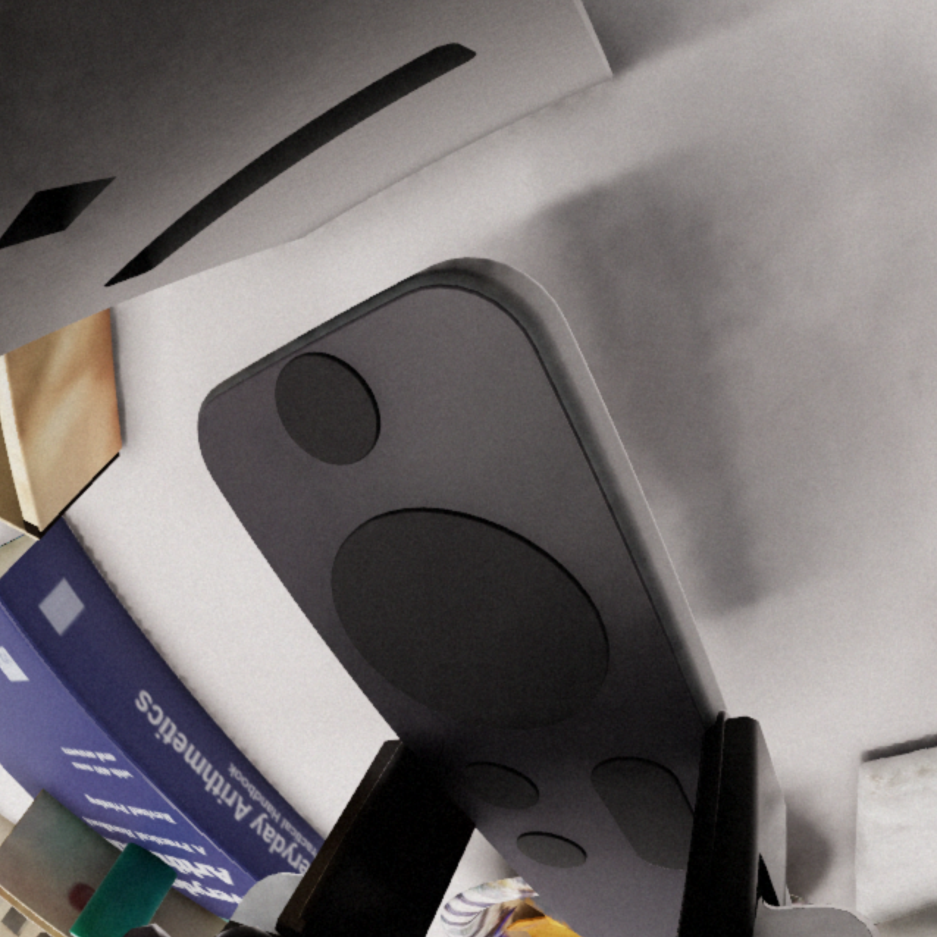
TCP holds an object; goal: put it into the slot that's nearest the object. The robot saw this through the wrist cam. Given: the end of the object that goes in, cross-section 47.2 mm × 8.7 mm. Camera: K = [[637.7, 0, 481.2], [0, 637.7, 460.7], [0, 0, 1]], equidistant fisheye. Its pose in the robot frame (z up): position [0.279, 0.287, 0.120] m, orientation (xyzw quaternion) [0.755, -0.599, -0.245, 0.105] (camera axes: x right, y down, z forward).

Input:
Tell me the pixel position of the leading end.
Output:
(310, 329)
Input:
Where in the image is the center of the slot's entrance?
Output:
(259, 174)
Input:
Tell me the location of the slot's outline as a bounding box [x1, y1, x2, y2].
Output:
[110, 44, 475, 286]
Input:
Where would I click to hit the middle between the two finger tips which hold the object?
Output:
(582, 762)
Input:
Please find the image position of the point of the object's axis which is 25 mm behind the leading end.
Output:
(425, 528)
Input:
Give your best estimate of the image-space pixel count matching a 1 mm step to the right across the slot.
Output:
9.8
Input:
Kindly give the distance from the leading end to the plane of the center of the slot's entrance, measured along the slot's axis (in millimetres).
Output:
17.0 mm
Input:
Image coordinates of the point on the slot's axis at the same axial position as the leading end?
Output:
(333, 316)
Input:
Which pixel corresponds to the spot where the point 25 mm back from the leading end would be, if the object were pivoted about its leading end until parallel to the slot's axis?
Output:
(422, 529)
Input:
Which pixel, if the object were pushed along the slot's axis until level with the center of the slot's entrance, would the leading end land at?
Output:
(235, 185)
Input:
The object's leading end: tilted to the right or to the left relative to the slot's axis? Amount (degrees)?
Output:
left, 1°
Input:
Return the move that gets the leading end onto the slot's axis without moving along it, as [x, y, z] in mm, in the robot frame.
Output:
[1.2, -1.7, -1.7]
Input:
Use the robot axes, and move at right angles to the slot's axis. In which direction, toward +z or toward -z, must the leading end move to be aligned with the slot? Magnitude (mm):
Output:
-z, 1.7 mm
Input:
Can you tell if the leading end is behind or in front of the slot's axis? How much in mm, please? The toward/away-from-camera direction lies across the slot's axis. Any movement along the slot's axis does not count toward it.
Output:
in front, 0.3 mm
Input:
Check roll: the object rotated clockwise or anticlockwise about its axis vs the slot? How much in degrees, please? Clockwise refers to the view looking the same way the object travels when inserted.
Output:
anticlockwise, 6°
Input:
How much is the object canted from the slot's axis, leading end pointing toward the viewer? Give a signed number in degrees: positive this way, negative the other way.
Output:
-1
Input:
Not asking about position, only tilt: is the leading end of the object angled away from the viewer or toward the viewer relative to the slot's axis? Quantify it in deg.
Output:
away, 1°
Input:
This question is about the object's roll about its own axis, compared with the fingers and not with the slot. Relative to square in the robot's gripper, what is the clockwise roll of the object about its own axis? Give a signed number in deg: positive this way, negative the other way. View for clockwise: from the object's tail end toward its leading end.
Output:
-2
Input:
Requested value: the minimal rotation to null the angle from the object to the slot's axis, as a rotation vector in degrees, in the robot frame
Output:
[0, 0, -1]
